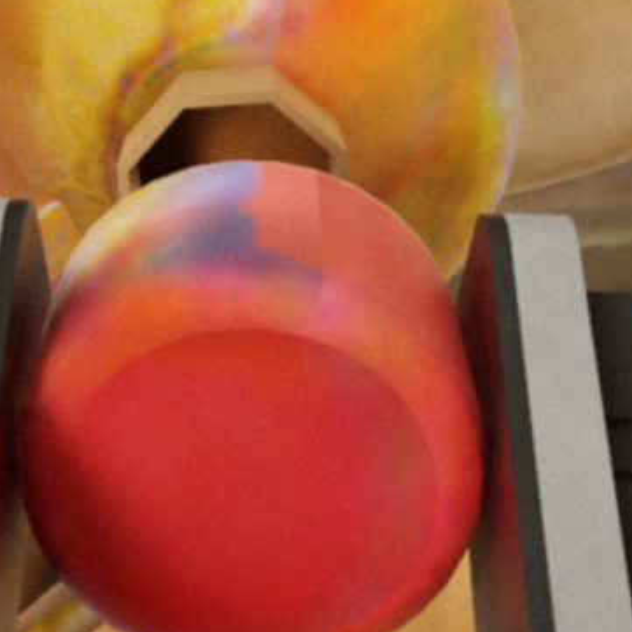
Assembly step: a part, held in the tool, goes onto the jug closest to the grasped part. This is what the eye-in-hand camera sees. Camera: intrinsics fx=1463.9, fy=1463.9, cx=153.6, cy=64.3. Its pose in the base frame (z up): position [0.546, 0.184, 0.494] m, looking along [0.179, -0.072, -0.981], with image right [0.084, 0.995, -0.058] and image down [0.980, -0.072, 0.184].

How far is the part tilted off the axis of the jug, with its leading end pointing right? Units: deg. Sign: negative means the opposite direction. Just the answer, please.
0.9
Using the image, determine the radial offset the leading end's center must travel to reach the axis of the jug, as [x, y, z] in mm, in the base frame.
[2.2, -1.7, 0.0]
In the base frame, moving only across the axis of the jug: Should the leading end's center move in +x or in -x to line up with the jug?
+x
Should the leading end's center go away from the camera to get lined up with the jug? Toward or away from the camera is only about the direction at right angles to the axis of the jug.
Yes
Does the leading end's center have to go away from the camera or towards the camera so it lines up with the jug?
Away
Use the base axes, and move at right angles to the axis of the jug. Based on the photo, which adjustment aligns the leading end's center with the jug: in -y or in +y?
-y
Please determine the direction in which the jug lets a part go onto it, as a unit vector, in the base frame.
[0.00, 0.00, -1.00]
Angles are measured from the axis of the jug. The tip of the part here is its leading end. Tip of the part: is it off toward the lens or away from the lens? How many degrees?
Toward the lens, 8.7°
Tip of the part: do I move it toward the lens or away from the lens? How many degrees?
Away from the lens, 8.7°
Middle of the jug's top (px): x=235, y=206
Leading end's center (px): x=251, y=342
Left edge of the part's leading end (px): x=49, y=339
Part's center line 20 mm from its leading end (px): x=249, y=478
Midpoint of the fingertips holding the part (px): x=250, y=323
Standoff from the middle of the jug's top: 50.8 mm
